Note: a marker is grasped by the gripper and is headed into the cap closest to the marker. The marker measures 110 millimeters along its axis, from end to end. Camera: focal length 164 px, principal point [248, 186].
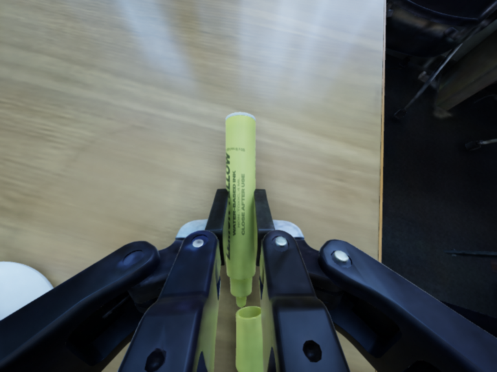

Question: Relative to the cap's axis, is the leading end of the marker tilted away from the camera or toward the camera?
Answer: away

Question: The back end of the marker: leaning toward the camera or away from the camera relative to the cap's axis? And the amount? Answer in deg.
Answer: toward, 13°

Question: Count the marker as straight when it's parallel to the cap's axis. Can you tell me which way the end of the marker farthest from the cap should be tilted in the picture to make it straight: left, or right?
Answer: Left

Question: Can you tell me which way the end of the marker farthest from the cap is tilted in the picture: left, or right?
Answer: Right
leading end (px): [241, 307]
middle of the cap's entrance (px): [250, 312]
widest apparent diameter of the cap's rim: 23 px
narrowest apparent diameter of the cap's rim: 10 px
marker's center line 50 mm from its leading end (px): [240, 218]
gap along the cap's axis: 2 mm
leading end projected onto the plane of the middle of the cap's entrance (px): [241, 312]
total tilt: 13°
